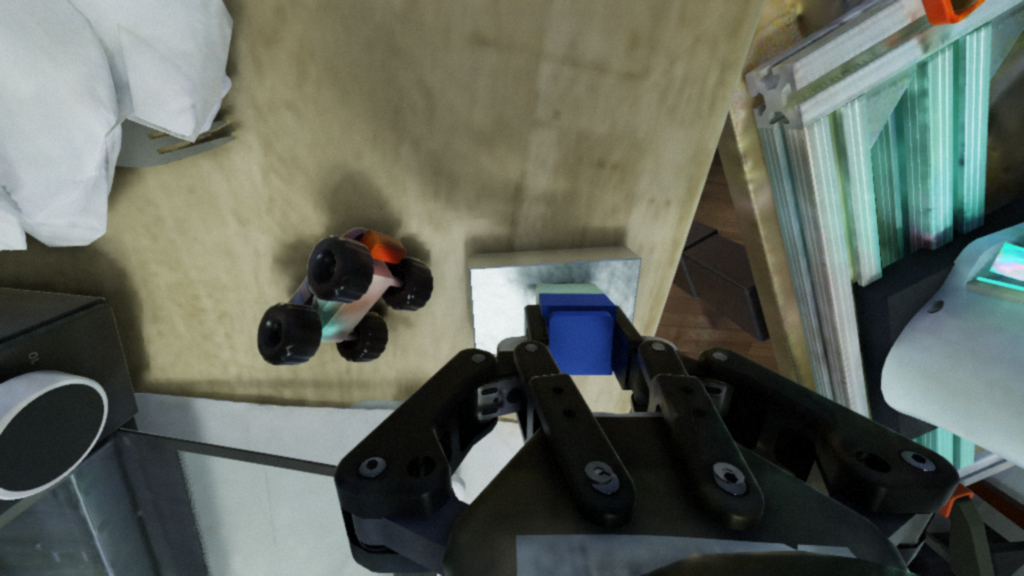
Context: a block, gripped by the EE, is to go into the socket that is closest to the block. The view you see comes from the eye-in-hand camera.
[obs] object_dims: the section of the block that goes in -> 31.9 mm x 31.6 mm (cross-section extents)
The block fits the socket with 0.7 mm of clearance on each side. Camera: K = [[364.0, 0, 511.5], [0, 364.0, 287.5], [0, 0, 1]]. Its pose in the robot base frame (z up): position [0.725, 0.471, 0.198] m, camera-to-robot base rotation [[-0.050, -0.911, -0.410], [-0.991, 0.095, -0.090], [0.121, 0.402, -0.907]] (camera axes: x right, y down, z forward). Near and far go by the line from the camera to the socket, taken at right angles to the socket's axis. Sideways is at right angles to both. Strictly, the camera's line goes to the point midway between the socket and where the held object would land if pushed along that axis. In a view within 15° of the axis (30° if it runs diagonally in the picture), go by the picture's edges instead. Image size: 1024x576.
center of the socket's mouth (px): [553, 310]
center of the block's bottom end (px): [564, 312]
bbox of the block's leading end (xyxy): [535, 283, 595, 340]
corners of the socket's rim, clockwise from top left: [523, 284], [584, 280], [580, 333], [524, 338]
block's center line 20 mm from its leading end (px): [571, 324]
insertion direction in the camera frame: [-0.12, -0.40, 0.91]
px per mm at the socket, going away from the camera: 1.6
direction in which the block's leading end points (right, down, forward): [-0.01, -0.23, 0.97]
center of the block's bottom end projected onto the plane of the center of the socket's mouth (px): [561, 306]
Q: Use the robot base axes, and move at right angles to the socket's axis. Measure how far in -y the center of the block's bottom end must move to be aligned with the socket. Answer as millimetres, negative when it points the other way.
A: -4.5
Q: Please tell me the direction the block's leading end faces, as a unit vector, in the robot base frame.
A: [-0.18, -0.10, -0.98]
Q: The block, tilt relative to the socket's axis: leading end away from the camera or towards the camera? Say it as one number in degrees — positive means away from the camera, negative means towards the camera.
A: +12
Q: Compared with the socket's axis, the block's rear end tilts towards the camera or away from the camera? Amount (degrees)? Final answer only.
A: 12° towards
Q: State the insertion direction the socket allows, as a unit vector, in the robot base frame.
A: [0.00, 0.00, -1.00]
